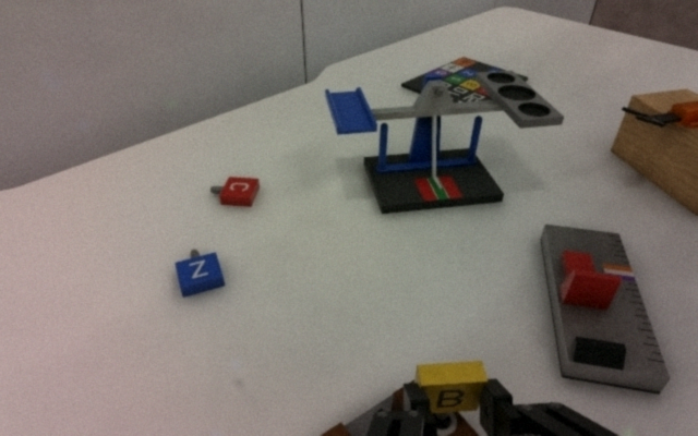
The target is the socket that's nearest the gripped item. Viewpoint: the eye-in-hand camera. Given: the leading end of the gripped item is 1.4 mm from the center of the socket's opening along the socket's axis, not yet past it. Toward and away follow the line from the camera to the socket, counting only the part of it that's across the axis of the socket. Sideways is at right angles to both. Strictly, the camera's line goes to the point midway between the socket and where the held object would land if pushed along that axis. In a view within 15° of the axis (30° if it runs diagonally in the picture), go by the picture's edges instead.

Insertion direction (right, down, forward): [-0.01, 0.78, 0.62]
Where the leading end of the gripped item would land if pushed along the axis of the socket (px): (440, 416)
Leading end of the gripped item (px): (441, 414)

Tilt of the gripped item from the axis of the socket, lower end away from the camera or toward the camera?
Away

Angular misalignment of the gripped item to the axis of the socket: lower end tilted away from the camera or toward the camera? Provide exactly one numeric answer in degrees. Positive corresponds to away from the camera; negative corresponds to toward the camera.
4.1
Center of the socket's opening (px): (440, 420)
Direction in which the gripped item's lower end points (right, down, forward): [0.01, 0.74, 0.68]

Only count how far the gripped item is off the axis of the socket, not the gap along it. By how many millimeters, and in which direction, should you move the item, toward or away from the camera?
1.8 mm toward the camera

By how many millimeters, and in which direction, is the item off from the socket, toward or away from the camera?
1.8 mm away from the camera
